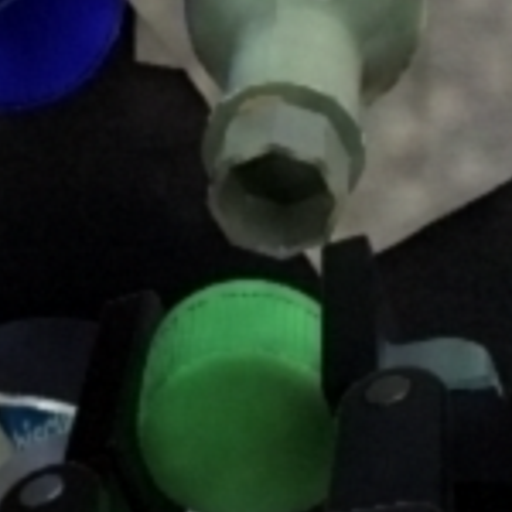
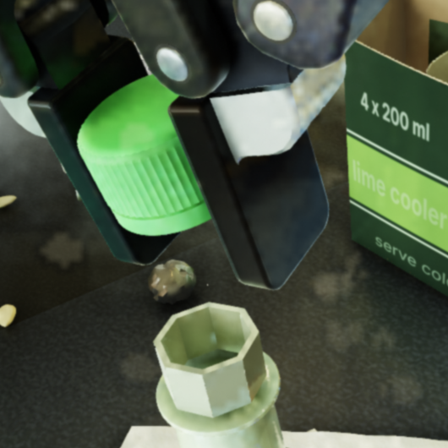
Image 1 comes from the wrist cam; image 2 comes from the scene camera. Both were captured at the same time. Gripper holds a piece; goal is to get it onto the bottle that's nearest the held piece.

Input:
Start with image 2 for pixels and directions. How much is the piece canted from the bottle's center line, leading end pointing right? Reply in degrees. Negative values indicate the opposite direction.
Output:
12
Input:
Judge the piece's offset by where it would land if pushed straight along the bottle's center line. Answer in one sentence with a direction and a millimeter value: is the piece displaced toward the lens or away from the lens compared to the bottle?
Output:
It is displaced 1.1 mm away from the lens.
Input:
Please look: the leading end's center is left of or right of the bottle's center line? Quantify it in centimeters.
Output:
0.24 cm right
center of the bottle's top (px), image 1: (276, 202)
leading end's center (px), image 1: (249, 369)
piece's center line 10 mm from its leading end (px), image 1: (247, 414)
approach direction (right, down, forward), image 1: [0.09, -0.52, 0.85]
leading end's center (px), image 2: (185, 185)
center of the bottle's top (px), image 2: (205, 336)
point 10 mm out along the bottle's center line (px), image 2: (196, 298)
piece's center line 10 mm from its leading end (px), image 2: (162, 137)
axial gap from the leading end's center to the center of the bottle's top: 3.38 cm
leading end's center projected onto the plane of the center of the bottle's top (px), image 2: (216, 330)
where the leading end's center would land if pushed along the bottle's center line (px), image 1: (274, 216)
